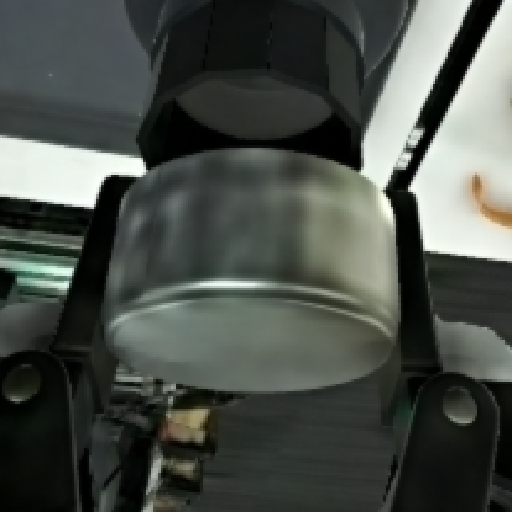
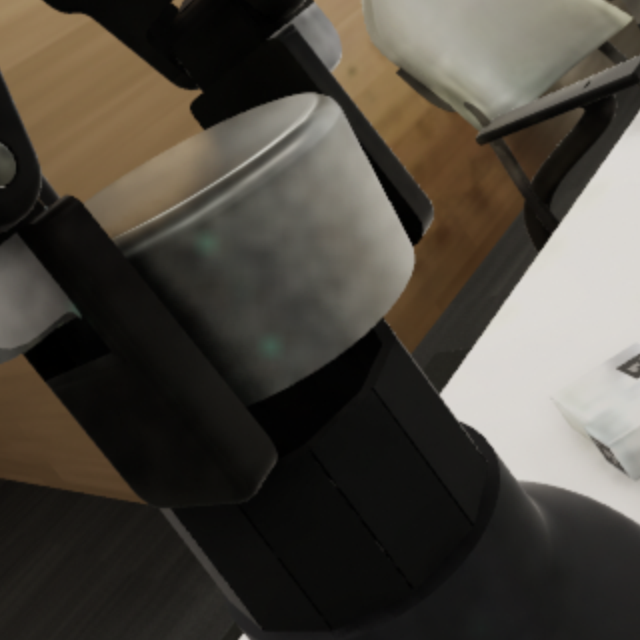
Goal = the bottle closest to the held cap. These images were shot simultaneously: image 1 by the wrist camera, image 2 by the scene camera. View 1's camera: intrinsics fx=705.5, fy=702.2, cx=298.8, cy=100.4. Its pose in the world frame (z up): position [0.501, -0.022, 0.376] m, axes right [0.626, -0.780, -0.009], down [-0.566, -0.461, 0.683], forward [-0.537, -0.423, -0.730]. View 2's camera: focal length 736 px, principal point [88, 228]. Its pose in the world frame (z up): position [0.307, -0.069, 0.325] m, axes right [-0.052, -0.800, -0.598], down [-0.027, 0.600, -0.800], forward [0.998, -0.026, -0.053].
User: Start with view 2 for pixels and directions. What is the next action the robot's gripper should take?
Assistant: Tilt the held cap's tail end 6.2° to the left and 6.1° away from the viewer, pivoting on its leading end. Shift the held cap 5.1 mm to the left and 2.6 mm away from the viewer. Then push it straight on.
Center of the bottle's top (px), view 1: [250, 154]
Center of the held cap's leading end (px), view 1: [258, 222]
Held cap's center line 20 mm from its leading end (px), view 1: [253, 328]
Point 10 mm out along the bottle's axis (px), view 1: [247, 194]
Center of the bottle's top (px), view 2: [260, 399]
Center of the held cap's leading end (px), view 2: [243, 318]
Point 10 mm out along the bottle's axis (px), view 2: [221, 347]
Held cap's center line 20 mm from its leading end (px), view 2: [176, 201]
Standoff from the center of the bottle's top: 12.3 mm
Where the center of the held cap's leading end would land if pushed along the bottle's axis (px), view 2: [292, 385]
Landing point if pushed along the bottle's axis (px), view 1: [261, 172]
